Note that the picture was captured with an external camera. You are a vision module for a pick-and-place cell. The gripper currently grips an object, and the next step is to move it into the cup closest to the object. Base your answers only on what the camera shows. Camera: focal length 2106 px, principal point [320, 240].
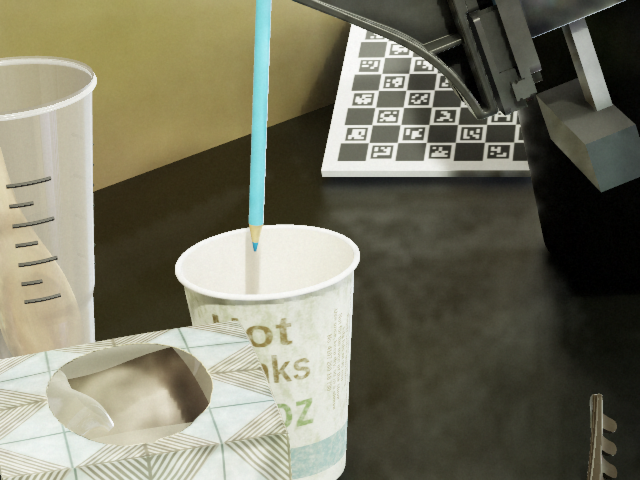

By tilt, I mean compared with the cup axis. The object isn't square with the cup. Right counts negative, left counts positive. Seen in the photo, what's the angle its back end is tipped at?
-7°

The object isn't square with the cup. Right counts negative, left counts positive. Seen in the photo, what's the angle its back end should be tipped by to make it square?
7°

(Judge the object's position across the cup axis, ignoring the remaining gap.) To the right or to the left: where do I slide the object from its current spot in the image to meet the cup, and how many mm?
To the right, 5.6 mm

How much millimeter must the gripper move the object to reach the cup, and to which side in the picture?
5.6 mm to the right

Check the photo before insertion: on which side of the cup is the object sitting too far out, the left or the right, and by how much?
The left, 5.6 mm
